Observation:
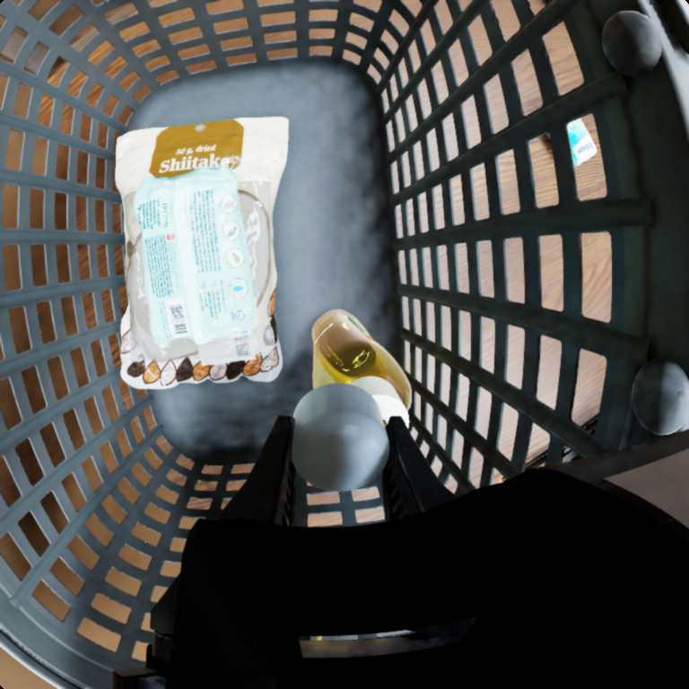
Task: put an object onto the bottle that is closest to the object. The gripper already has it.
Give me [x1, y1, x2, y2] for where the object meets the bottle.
[170, 350, 440, 620]
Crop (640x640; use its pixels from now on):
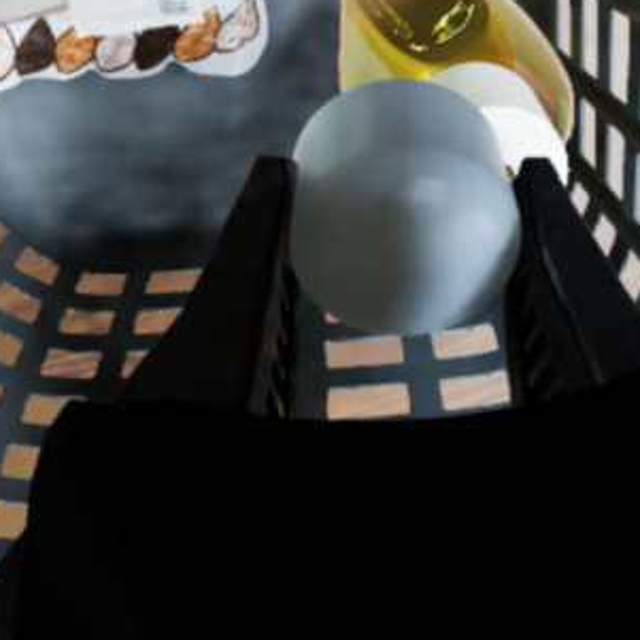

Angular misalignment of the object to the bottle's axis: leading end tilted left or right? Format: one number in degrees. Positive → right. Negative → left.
2

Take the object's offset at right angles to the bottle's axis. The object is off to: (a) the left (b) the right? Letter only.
a

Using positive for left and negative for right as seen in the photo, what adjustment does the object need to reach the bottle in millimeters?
-15.1 mm

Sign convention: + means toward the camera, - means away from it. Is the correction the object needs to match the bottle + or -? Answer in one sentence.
The correction is -.

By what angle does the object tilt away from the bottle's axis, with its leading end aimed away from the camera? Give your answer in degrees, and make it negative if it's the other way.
-6

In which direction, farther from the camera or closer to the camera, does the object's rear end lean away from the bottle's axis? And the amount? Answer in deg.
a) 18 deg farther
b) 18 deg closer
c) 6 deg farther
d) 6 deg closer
c
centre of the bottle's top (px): x=492, y=181
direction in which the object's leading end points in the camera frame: [-0.08, -0.34, 0.94]
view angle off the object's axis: 33 deg
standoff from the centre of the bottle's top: 7.0 mm
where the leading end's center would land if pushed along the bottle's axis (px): x=394, y=152
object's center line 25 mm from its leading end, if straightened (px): x=409, y=253
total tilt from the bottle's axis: 7 deg
